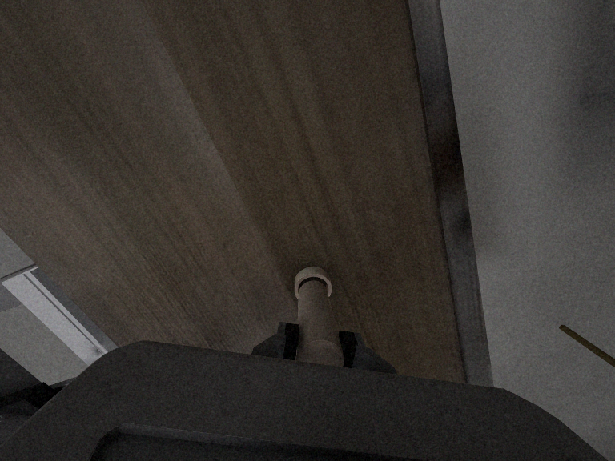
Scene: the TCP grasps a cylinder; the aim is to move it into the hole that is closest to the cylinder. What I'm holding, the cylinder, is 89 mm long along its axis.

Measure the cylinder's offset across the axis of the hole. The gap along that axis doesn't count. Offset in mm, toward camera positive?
3.2 mm

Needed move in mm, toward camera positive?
-3.2 mm

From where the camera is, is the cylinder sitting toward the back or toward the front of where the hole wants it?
front

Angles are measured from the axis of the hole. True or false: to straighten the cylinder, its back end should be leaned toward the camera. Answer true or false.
false
